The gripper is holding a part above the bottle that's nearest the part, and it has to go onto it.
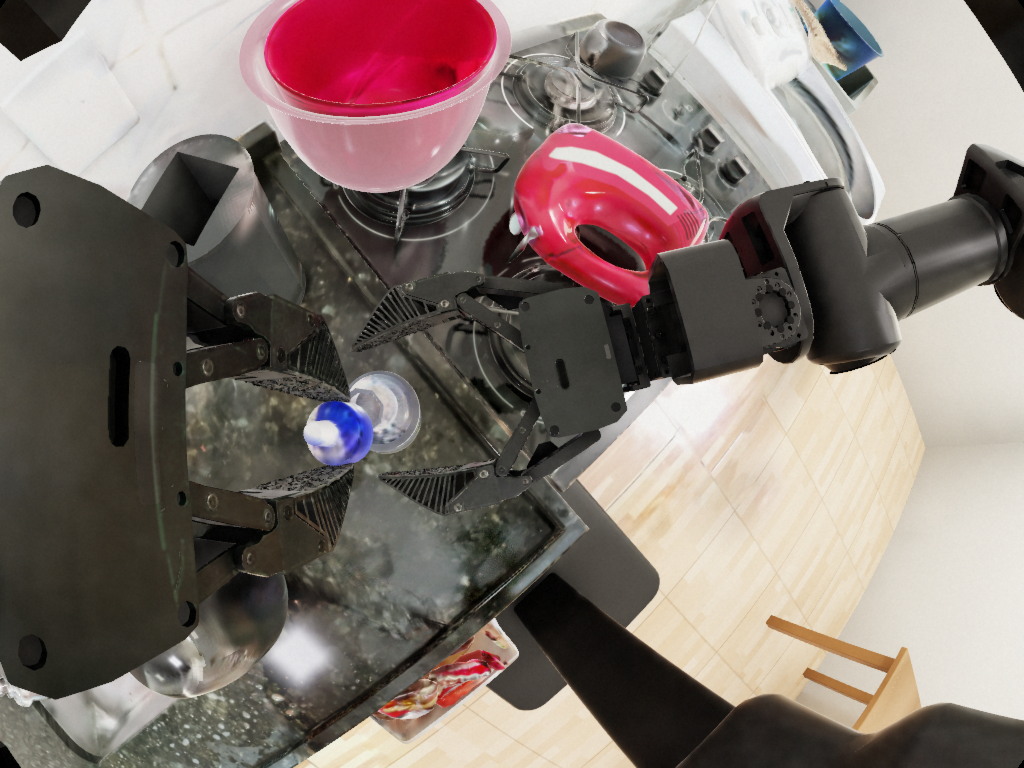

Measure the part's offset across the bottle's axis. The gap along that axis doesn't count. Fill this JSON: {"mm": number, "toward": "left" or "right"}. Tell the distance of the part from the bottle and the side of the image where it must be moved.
{"mm": 5.0, "toward": "right"}
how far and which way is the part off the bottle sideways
5.0 mm left
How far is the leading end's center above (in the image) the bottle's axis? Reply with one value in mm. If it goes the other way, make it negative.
-12.4
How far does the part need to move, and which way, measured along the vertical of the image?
12.4 mm toward the top
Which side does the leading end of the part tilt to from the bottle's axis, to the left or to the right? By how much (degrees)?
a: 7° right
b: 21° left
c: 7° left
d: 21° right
d
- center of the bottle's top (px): [361, 410]
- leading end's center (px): [346, 433]
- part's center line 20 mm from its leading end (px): [325, 433]
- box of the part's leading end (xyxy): [320, 402, 374, 463]
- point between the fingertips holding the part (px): [340, 433]
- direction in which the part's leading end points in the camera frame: [0.12, 0.09, 0.99]
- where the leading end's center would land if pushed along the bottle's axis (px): [351, 433]
